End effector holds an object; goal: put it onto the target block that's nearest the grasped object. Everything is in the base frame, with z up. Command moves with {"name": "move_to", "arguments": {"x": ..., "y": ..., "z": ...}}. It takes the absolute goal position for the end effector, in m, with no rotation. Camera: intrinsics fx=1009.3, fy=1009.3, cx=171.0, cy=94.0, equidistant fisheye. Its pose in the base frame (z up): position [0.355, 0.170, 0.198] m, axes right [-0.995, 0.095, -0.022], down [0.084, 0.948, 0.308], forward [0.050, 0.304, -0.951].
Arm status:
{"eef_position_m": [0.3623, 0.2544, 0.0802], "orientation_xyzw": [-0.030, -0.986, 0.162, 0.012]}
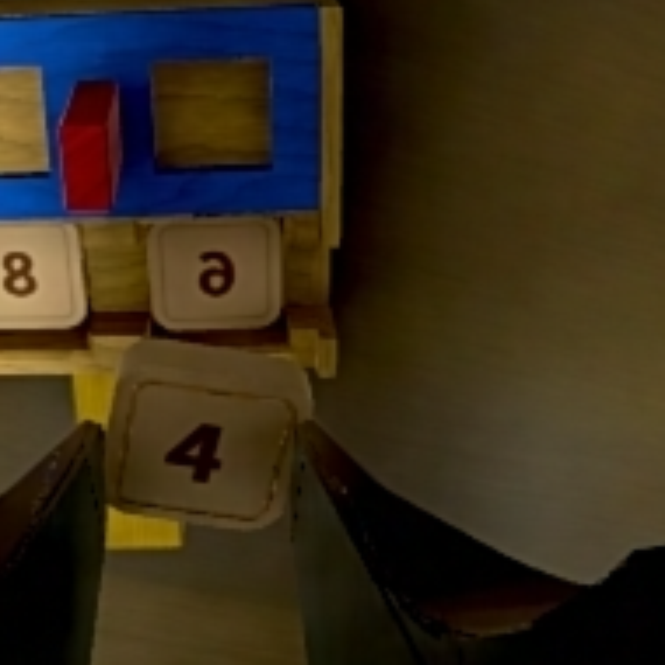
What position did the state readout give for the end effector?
[0.3623, 0.2544, 0.0802]

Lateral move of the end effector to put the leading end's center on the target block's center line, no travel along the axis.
{"name": "move_to", "arguments": {"x": 0.3600, "y": 0.2631, "z": 0.0802}}

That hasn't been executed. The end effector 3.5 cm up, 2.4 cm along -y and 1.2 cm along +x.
{"name": "move_to", "arguments": {"x": 0.3743, "y": 0.2304, "z": 0.1152}}

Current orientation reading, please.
[-0.030, -0.986, 0.162, 0.012]
